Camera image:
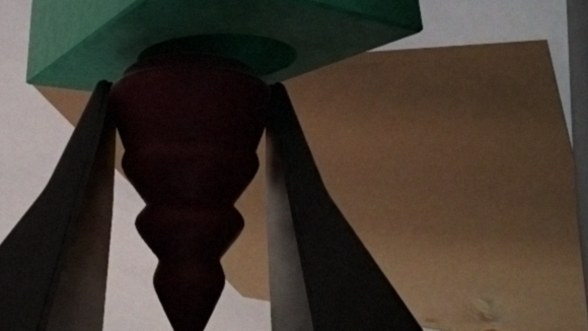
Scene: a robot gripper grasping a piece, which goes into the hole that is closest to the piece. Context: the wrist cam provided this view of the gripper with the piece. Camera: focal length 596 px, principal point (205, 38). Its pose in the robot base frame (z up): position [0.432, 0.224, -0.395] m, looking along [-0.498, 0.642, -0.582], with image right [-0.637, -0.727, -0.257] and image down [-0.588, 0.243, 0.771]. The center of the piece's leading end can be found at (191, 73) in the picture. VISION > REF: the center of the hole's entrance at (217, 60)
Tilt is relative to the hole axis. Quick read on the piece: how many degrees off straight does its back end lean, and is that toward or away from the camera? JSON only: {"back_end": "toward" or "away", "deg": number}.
{"back_end": "toward", "deg": 5}
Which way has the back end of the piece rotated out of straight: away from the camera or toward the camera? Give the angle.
Toward the camera, 5°
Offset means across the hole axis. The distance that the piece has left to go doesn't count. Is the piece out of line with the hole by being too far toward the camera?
Yes
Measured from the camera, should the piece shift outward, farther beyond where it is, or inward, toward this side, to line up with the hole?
Outward
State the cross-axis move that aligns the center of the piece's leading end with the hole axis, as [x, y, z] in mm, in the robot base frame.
[-6.2, -1.5, -2.8]
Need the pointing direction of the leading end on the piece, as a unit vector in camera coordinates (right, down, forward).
[0.00, -0.91, 0.40]
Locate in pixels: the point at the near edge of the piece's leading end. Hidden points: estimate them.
(189, 46)
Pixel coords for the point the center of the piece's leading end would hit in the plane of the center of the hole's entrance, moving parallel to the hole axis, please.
(191, 55)
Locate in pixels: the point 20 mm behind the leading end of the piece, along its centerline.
(190, 166)
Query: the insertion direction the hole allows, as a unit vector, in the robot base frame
[0.41, 0.00, -0.91]
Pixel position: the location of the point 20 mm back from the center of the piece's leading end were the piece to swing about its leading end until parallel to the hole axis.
(193, 167)
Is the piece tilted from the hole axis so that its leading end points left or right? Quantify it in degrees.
1° right
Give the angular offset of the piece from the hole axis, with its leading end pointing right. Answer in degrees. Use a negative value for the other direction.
1
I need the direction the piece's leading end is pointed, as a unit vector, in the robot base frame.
[0.34, 0.04, -0.94]
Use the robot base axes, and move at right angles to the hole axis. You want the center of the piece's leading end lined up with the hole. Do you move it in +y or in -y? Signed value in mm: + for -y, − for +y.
1.5
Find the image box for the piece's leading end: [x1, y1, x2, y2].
[122, 46, 259, 94]
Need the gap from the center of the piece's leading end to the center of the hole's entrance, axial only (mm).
4.0
